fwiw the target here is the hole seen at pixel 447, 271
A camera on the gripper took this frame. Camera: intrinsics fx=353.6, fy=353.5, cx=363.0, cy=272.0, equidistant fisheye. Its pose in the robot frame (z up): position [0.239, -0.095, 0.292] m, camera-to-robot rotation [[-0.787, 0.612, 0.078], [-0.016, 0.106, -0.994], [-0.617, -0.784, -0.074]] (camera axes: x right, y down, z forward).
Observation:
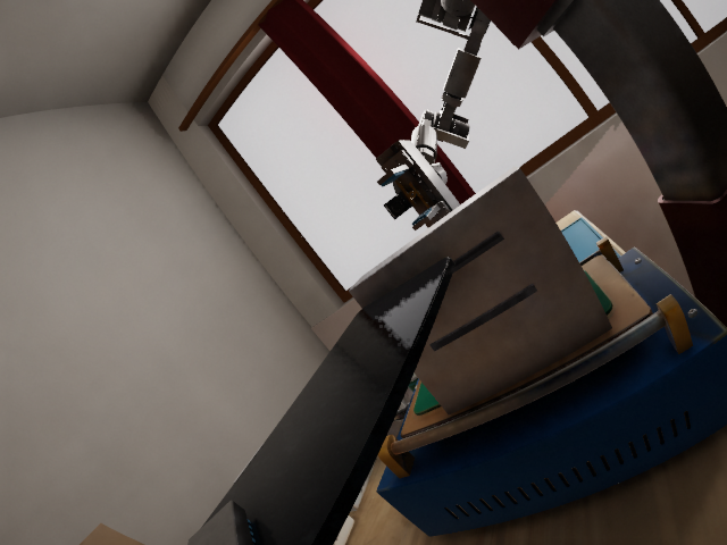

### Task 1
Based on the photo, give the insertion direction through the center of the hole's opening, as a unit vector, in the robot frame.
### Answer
[-0.36, -0.93, 0.00]

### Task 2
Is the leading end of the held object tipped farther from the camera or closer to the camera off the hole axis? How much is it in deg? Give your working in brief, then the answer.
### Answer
Leading end at [404, 287]
50 mm back along its center line: [372, 341]
If it were straight, that would be at [382, 327]
The difference has a component of 18.7 px farther from the camera
At about 1.84 px/mm, that's 18.7 / 1.84 = 10.2 mm
Its tail end leans asin(10.2 / 50) = 12° that way, so its leading end points closer to the camera
=> Closer, 12°

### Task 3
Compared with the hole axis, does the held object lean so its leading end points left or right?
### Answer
Right

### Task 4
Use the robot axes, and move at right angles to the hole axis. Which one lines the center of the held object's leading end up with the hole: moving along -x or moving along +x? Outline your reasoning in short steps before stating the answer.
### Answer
Move right ≈ 19.6 mm, along [-0.50, 0.19, -0.84]
Move farther from the camera ≈ -16.1 mm, along [0.79, -0.31, -0.54]
x: 19.6 × -0.5 + -16.1 × 0.79 = -22.5 mm
=> -x

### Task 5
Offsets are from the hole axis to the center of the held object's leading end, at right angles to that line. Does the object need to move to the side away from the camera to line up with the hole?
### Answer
No

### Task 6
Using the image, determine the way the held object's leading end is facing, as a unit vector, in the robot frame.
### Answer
[-0.53, -0.84, 0.08]

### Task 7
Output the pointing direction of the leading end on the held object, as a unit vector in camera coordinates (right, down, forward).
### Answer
[0.38, -0.48, 0.79]

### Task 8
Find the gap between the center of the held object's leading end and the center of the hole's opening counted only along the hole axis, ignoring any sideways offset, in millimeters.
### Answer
8.3 mm

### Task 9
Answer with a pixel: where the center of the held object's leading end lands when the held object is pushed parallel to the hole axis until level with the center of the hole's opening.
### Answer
[406, 282]
